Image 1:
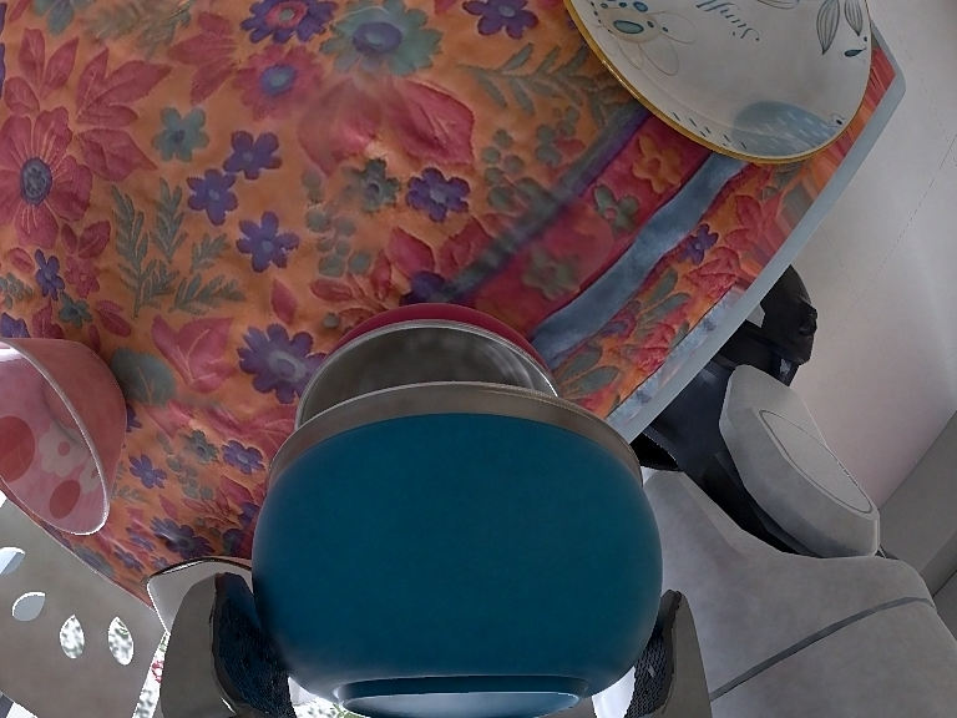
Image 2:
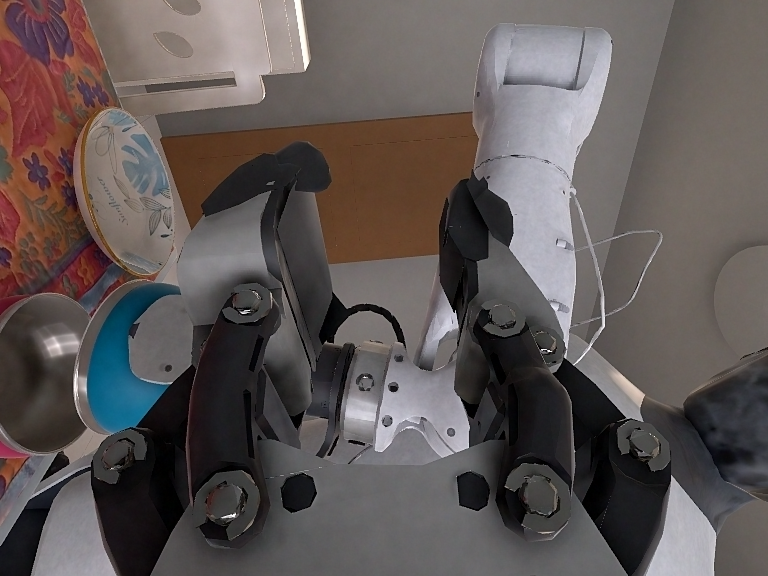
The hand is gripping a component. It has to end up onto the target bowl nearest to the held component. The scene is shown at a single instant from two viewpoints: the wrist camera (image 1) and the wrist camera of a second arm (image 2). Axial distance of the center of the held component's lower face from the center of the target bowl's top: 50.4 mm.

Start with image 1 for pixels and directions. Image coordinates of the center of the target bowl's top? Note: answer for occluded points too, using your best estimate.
(432,457)
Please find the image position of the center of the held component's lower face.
(455,523)
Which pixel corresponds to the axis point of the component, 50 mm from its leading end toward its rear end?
(460,672)
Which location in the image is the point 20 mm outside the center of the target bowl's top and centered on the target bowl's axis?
(431,487)
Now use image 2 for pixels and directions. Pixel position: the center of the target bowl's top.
(57,371)
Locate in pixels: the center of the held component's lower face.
(130,354)
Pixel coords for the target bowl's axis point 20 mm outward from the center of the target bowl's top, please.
(83,368)
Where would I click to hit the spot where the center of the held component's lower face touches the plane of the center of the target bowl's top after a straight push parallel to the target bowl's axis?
(66,360)
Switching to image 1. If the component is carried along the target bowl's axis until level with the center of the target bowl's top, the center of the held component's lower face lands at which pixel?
(453,439)
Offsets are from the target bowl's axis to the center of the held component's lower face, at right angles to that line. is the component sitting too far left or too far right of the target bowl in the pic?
too far right
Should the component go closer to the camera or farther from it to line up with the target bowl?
Farther
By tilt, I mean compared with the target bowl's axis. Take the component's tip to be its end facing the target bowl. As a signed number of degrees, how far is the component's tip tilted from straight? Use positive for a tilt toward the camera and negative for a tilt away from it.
+14°
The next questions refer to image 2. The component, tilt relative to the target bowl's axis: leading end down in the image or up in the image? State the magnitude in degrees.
up, 14°
